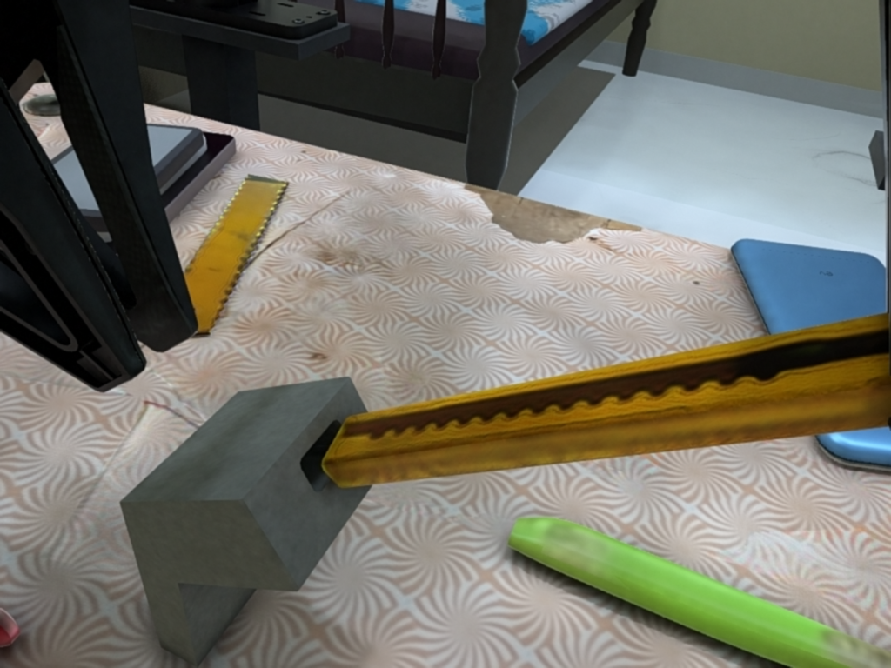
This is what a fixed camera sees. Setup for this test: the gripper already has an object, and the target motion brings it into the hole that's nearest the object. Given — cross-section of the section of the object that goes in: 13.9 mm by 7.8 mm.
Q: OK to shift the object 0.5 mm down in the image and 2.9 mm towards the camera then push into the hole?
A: No. Tilt the object's rear end 4° down in the image and 4° away from the camera, pivoting on its leading end. Twist it 10° clockwise, as seen from its rear end. Then make that move, and guide it straight in.

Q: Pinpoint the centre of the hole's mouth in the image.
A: (327, 455)

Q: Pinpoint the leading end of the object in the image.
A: (342, 451)

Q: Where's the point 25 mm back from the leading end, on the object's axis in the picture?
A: (439, 437)

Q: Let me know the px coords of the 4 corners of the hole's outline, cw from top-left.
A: (336, 416), (354, 449), (317, 496), (297, 462)

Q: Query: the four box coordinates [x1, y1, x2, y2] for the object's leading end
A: [315, 413, 366, 491]

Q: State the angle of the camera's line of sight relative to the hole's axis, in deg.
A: 48

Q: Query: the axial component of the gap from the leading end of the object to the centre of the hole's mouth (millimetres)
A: 1.5

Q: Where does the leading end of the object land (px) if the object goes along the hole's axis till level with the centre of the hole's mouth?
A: (336, 452)

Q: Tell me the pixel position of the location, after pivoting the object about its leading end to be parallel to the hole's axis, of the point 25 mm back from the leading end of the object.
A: (445, 445)

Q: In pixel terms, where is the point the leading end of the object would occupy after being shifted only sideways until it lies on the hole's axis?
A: (333, 455)

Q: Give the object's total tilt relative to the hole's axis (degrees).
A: 5

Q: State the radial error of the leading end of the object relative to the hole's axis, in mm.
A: 2.9
